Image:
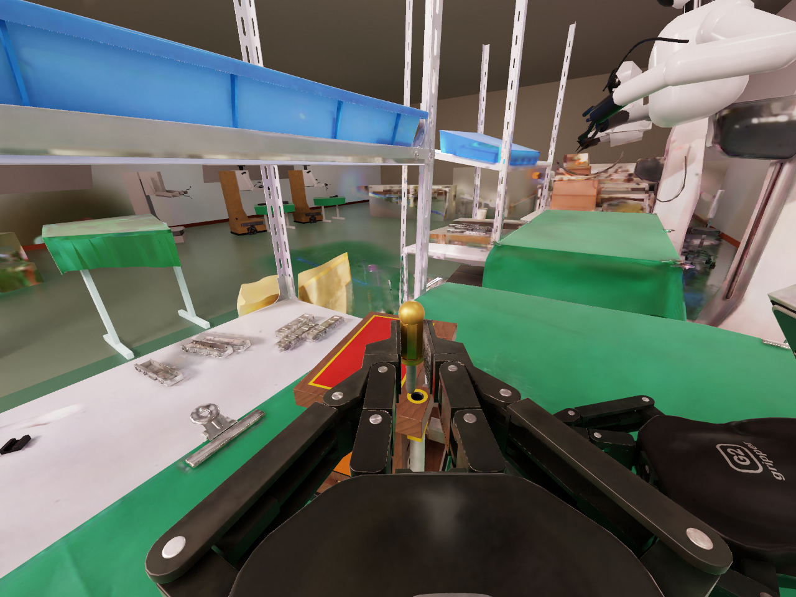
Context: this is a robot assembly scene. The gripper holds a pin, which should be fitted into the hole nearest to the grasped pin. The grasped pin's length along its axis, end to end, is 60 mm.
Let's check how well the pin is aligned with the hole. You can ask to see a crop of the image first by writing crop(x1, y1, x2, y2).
crop(350, 340, 450, 440)
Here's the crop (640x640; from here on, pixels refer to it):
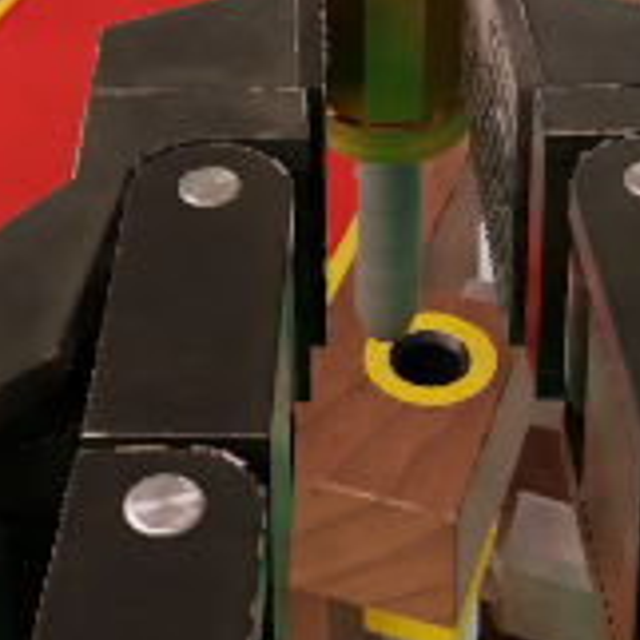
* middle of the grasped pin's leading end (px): [387, 329]
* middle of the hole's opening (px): [430, 357]
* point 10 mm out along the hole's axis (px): [430, 275]
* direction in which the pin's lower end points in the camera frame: [0.01, 0.91, 0.42]
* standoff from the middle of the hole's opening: 0.8 cm
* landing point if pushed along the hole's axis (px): [387, 397]
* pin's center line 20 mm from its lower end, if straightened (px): [386, 152]
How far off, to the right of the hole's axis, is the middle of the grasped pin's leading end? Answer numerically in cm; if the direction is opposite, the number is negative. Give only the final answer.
-0.4
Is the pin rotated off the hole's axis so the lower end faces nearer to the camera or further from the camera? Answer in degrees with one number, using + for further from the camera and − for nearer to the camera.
+1
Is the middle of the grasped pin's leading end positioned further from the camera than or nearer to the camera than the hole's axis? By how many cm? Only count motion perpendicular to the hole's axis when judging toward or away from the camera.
0.6 cm nearer
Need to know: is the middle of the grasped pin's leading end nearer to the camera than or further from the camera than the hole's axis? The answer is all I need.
nearer
